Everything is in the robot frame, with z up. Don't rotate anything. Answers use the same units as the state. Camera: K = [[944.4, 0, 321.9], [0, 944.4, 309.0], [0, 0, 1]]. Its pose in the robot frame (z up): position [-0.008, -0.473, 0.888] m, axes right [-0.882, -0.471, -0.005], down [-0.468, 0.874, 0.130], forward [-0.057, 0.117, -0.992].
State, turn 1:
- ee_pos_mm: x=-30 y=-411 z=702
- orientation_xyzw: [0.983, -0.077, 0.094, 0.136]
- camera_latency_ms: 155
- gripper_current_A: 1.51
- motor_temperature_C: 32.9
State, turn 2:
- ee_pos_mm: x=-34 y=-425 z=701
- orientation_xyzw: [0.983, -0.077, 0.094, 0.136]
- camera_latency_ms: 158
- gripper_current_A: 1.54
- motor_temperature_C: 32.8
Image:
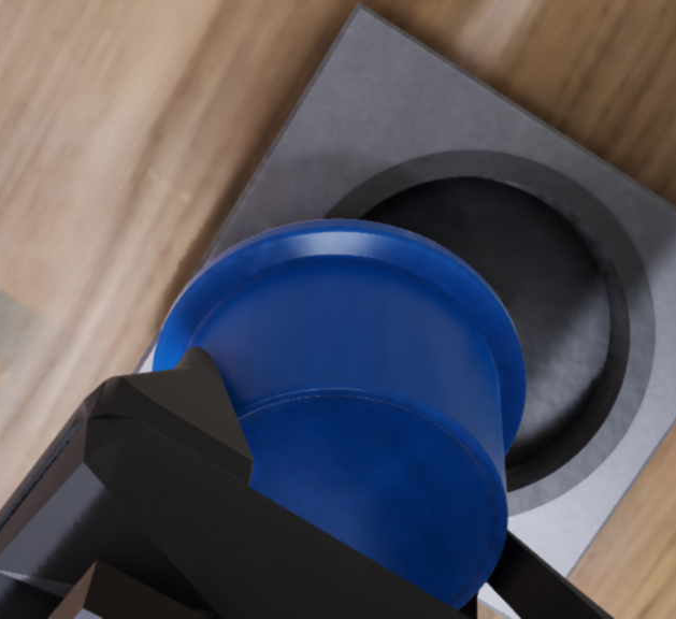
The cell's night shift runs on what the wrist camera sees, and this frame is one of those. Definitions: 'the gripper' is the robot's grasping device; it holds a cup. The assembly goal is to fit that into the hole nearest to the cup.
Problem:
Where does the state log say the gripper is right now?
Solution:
x=-34 y=-425 z=701

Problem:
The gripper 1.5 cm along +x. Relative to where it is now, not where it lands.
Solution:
x=15 y=0 z=0

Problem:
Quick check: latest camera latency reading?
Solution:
158 ms

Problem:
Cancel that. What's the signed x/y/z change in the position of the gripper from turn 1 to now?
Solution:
x=-4 y=-14 z=-1
